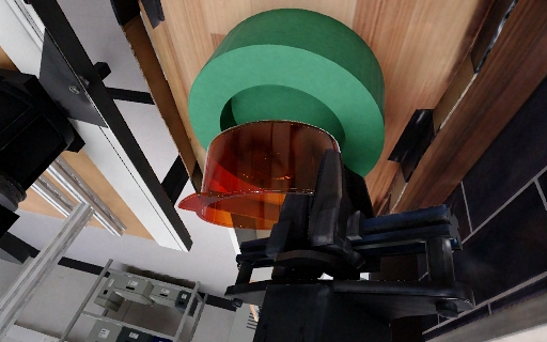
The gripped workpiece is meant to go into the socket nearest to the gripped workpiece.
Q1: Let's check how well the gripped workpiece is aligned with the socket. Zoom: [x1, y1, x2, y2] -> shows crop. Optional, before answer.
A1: [140, 0, 410, 270]
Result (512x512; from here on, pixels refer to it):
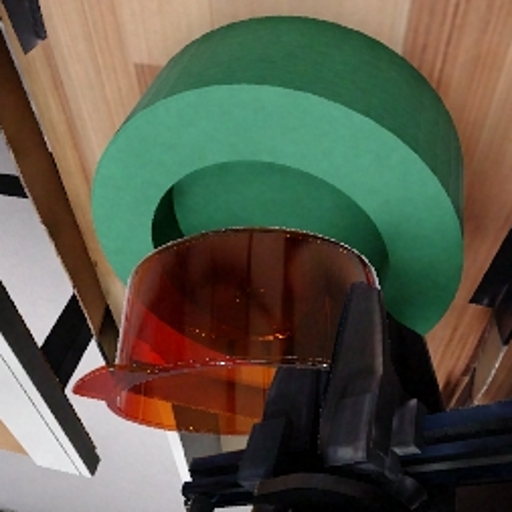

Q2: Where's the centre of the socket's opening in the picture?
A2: (266,264)

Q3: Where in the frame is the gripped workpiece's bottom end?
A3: (252,290)

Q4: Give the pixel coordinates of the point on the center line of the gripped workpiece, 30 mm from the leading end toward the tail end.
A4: (254,380)

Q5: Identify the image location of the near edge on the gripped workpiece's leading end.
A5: (283,224)

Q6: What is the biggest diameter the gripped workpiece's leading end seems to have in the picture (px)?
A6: 246 px

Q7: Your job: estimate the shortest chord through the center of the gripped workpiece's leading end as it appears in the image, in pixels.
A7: 111 px

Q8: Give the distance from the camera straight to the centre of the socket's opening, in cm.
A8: 18.5 cm

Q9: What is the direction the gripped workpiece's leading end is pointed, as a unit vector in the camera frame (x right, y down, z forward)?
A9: [-0.02, -0.92, 0.39]

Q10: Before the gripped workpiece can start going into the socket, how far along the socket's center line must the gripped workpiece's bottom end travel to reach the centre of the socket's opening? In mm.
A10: 14.6 mm

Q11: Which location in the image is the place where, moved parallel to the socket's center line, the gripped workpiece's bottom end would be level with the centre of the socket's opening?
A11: (262,259)

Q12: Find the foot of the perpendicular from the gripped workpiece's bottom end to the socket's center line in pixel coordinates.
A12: (256,296)

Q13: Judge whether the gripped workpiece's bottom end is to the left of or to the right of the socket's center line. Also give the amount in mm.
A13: Left, 1.7 mm

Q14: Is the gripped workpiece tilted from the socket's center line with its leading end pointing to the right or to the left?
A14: Left

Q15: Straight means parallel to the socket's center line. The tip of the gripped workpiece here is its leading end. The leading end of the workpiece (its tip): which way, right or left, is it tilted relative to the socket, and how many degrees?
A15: Left, 17°

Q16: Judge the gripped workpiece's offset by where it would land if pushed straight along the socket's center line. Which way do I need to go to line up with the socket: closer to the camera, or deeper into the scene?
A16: Deeper into the scene.

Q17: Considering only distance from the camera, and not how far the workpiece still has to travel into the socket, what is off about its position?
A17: It is too close to the camera

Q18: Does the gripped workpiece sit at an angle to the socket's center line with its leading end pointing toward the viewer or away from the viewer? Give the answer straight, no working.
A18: Toward

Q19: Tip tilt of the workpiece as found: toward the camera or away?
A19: As found, the tip is tilted 13° toward the camera.
